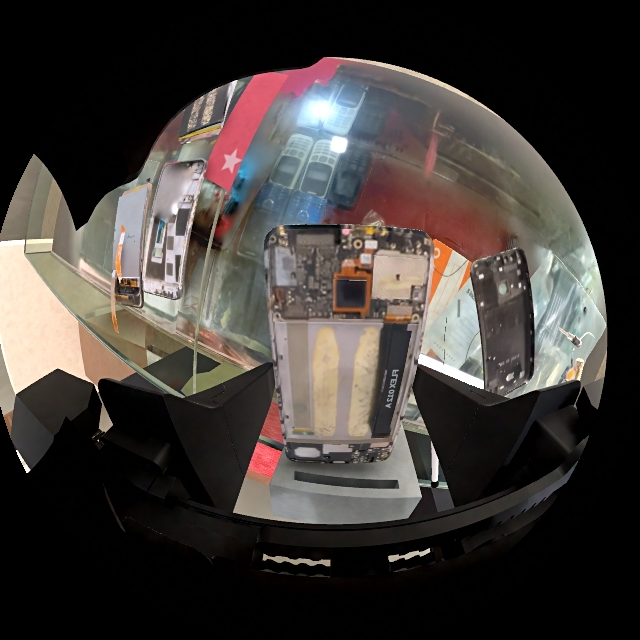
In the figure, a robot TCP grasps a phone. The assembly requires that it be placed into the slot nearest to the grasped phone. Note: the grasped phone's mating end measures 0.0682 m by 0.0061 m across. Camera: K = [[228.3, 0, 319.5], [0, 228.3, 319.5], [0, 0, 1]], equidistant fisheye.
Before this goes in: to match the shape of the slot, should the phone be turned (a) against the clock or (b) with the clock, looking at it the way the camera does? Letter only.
b
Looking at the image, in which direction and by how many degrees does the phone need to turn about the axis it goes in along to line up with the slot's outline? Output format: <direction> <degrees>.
clockwise 5.2
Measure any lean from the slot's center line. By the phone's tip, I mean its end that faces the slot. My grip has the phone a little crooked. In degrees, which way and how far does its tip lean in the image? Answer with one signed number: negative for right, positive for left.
-2.3°
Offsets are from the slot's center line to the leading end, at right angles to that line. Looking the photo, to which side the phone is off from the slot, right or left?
Left
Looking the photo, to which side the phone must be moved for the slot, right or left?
Right
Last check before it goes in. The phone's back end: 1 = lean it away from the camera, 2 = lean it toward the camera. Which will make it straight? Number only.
1
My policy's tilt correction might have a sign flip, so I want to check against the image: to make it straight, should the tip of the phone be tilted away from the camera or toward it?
The tip should be tilted toward the camera.
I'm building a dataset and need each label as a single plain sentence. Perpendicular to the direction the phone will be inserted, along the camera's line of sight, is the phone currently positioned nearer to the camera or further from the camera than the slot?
It is positioned further from the camera.
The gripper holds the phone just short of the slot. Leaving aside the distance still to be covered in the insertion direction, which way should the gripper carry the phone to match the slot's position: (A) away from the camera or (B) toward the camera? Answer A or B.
B
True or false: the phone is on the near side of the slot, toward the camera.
False
